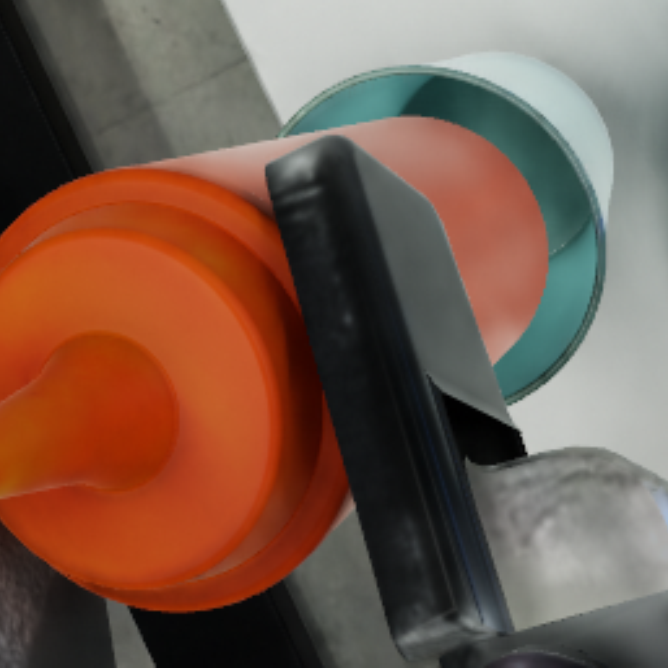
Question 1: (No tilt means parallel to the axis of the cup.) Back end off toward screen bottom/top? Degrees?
Toward screen top, 4°

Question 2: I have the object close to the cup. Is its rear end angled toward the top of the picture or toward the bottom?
Top

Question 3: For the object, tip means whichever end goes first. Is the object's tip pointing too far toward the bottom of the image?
Yes

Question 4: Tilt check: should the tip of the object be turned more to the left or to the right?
left

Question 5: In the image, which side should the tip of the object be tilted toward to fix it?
Left

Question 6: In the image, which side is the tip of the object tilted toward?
Right
